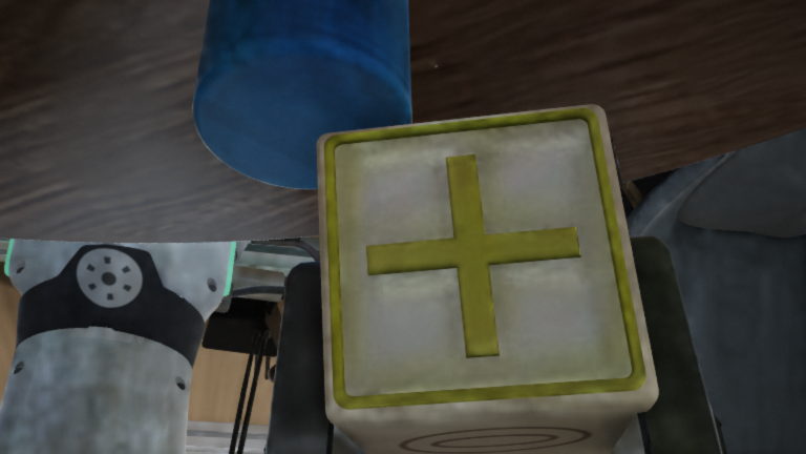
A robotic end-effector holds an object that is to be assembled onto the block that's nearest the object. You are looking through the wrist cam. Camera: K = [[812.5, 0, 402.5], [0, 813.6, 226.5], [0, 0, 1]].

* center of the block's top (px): (303, 128)
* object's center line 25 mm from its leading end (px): (480, 393)
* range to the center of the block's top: 11.1 cm
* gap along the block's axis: 15.1 mm
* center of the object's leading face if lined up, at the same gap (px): (297, 221)
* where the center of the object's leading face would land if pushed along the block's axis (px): (458, 85)

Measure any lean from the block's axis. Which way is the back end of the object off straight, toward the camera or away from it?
Away from the camera, by 9°.

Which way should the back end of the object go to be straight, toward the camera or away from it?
Toward the camera, by 9°.

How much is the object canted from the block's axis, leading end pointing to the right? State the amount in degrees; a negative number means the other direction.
-1

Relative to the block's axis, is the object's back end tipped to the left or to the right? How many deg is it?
right, 1°

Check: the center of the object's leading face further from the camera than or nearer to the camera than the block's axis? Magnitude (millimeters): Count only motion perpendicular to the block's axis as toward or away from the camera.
nearer, 8.3 mm
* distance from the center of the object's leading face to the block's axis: 21.9 mm
